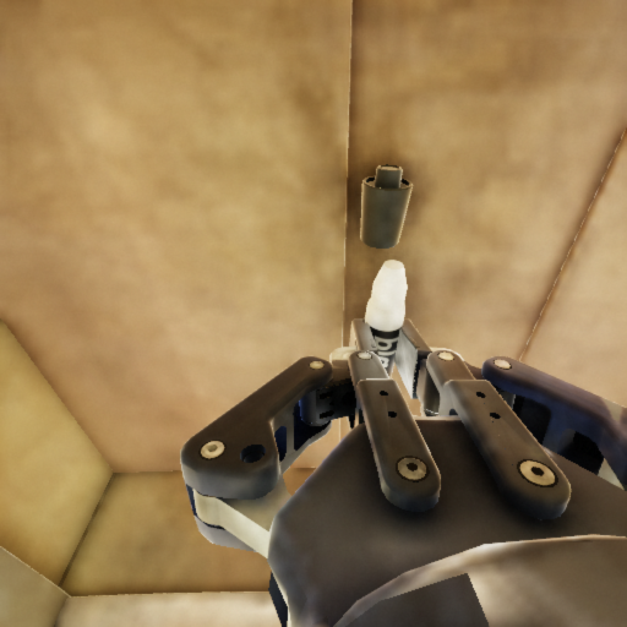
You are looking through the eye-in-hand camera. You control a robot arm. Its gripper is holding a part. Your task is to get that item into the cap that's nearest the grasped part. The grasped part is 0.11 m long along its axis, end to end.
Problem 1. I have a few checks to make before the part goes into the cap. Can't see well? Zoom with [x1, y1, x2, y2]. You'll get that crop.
[320, 170, 500, 350]
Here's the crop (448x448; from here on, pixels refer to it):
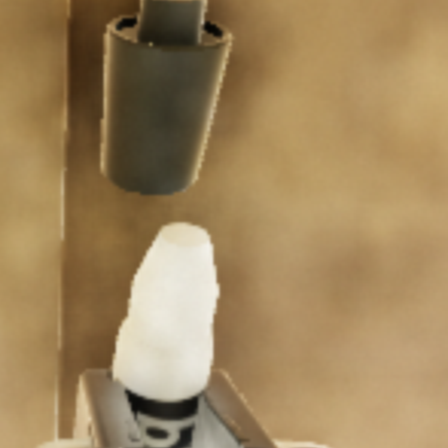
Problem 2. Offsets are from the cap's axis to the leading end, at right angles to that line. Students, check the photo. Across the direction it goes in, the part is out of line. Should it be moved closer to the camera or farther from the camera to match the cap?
Farther
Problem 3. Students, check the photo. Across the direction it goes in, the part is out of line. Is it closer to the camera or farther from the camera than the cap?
Closer
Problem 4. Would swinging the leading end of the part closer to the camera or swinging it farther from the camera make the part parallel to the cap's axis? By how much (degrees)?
0°
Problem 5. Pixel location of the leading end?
(184,235)
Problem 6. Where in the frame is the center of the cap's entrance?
(148,173)
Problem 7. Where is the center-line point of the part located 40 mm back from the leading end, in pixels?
(151,417)
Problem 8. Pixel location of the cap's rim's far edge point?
(152,155)
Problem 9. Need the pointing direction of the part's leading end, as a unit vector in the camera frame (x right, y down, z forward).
[0.02, -0.80, -0.61]
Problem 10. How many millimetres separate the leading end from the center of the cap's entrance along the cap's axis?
8.9 mm
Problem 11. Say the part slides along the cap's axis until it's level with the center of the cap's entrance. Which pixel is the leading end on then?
(193,185)
